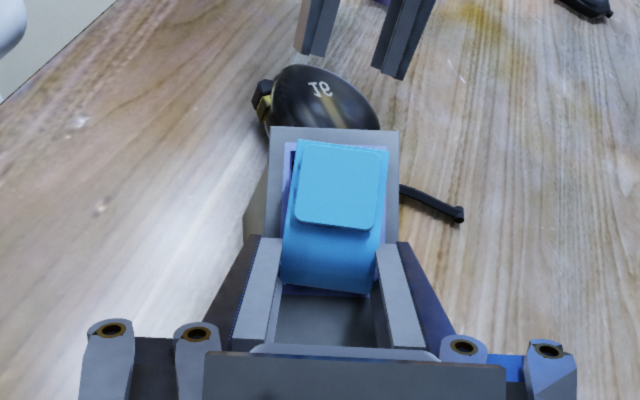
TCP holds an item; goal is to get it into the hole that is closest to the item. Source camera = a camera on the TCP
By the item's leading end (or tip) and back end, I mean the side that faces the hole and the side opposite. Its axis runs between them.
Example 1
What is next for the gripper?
Roll the item 5 deg counterclockwise, as seen from its back end. Move the item 2.0 mm up in the image. Then guide it straight in.
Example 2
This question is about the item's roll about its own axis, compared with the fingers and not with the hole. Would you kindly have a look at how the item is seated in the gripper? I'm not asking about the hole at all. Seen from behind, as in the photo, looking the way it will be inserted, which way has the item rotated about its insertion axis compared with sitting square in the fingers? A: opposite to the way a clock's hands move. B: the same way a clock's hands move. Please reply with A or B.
B
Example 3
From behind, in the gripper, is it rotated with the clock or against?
with
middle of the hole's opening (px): (333, 218)
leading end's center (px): (332, 223)
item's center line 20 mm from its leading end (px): (334, 212)
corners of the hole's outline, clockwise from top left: (290, 150), (380, 154), (378, 288), (283, 284)
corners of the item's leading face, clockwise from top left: (299, 155), (383, 166), (368, 294), (280, 282)
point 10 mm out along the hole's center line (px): (334, 213)
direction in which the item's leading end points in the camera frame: [-0.01, 0.22, 0.98]
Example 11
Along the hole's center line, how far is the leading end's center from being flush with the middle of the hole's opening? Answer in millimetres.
Hard to tell from nearly end-on: probably 0 to 14 mm. A look from the side would settle it.
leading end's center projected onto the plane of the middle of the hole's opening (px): (332, 223)
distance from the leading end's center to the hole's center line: 2.0 mm
